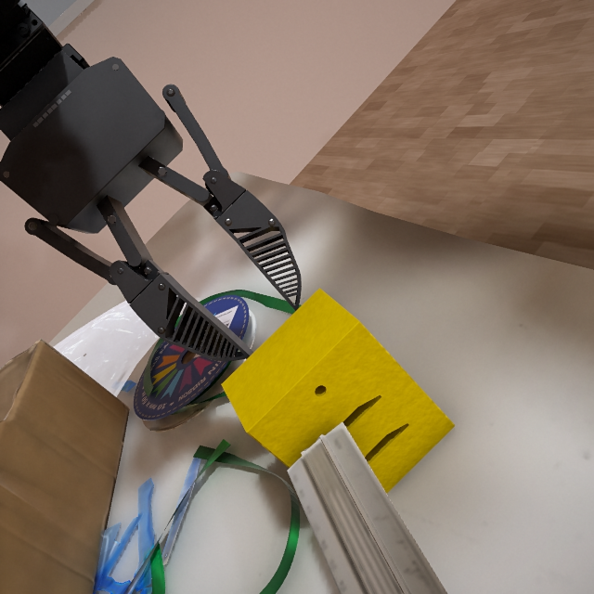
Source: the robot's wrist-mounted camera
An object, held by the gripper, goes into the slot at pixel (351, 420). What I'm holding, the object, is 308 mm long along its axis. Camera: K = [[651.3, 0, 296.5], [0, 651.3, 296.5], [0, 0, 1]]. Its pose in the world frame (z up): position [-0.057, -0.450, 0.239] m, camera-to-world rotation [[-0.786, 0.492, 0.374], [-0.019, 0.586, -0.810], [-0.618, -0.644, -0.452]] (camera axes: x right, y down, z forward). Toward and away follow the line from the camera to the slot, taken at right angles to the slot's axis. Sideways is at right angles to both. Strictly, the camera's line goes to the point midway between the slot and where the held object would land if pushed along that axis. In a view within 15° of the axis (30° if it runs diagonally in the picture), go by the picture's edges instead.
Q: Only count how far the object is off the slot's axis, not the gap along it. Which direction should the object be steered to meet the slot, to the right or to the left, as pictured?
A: It should be steered to the right.
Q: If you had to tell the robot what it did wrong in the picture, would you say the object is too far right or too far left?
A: I'd say it's too far left.
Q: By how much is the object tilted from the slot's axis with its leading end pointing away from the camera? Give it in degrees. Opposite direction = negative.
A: -2.2
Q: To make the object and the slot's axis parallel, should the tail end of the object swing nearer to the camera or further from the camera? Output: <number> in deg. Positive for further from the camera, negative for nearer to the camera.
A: -2.2
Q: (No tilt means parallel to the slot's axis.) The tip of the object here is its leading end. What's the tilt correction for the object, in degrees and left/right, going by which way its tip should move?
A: 4.8° left
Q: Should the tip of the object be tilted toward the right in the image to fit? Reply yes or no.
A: no
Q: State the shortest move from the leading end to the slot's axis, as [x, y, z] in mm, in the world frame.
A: [-16.6, -8.1, -8.8]
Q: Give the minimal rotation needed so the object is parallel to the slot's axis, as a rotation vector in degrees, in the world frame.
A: [1, 1, 5]
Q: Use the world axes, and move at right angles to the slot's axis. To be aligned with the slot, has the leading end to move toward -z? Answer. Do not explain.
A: yes
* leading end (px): [313, 445]
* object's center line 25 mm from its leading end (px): [332, 483]
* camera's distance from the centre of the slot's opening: 29.3 cm
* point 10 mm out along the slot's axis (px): [360, 431]
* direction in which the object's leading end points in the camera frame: [-0.28, -0.39, 0.88]
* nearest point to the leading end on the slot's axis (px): [356, 426]
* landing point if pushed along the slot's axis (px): [309, 438]
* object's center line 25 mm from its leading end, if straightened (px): [336, 478]
